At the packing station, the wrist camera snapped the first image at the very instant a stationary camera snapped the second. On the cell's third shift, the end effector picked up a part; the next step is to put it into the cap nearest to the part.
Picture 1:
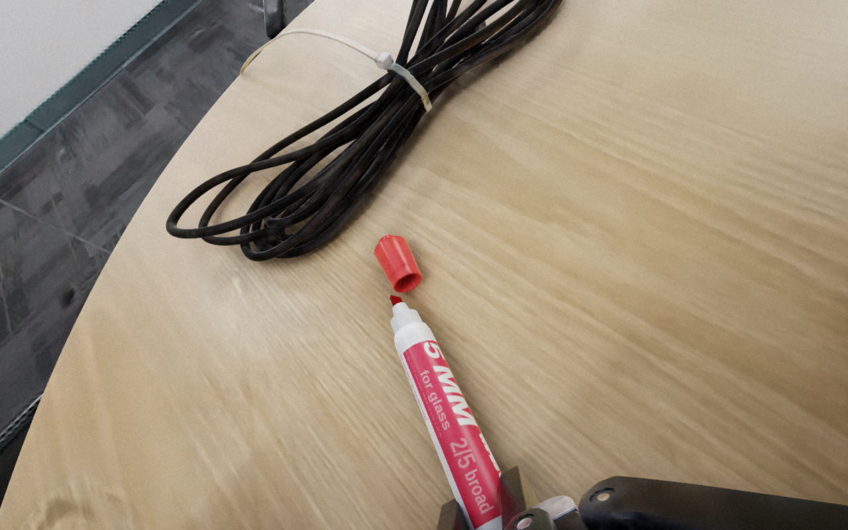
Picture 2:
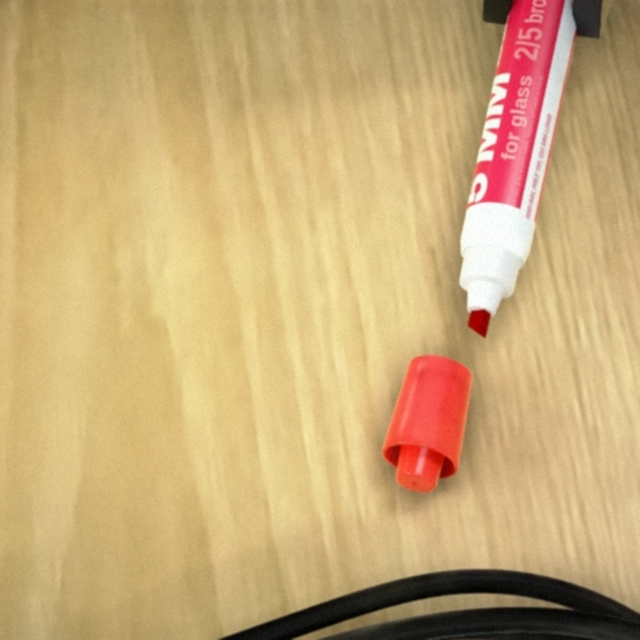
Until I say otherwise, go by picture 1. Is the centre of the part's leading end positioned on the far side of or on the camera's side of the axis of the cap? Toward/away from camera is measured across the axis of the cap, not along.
Camera's side
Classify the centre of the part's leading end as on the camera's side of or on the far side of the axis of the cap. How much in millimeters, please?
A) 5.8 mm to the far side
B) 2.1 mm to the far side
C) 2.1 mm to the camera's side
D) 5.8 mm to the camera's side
D
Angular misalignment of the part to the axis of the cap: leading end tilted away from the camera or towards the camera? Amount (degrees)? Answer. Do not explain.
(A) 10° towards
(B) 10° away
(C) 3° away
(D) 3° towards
C
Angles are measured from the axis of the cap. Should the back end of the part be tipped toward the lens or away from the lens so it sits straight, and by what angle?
Away from the lens, 3°
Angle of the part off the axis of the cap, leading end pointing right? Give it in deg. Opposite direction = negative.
1
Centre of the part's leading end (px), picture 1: (392, 296)
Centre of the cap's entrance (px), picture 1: (407, 283)
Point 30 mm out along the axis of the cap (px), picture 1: (433, 335)
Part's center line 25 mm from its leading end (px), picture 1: (412, 341)
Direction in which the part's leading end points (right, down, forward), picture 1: [-0.38, -0.71, 0.59]
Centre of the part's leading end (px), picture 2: (478, 337)
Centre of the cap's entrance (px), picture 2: (440, 370)
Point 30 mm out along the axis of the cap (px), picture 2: (466, 258)
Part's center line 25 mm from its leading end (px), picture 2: (498, 240)
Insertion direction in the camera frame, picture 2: [-0.23, 0.88, -0.42]
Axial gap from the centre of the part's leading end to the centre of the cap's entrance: 6.4 mm
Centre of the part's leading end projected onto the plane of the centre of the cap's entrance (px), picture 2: (472, 362)
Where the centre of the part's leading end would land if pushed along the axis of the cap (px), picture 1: (387, 285)
